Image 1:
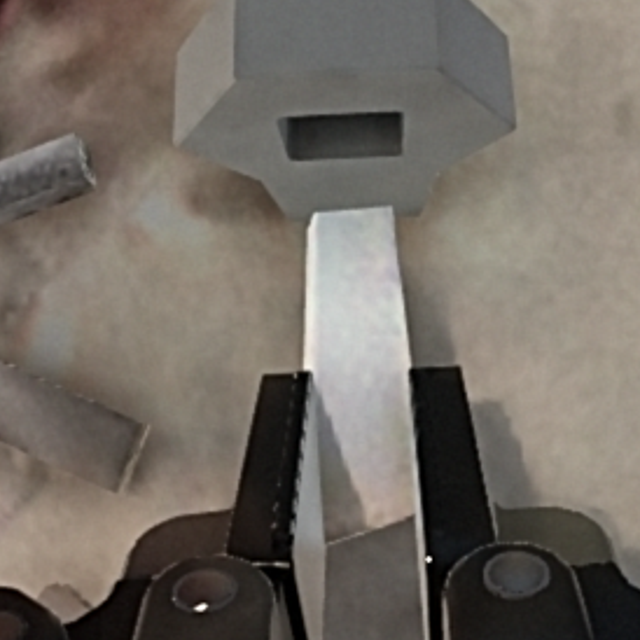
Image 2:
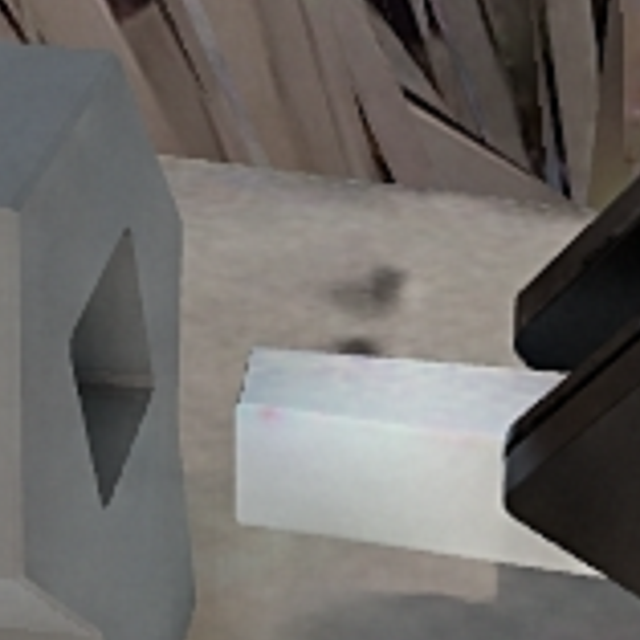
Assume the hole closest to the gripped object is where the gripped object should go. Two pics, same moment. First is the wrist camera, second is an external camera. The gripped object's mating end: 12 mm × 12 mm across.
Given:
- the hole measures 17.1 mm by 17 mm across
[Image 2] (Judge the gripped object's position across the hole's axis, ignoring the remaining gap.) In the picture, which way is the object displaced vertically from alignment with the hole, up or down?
Down
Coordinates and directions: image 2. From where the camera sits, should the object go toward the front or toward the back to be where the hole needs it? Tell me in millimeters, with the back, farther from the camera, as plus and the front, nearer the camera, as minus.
-3.7 mm
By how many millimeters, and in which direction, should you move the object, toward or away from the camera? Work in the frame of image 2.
3.7 mm toward the camera
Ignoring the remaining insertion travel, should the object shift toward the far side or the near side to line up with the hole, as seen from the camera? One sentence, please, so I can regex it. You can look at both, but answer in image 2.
It should shift toward the near side.
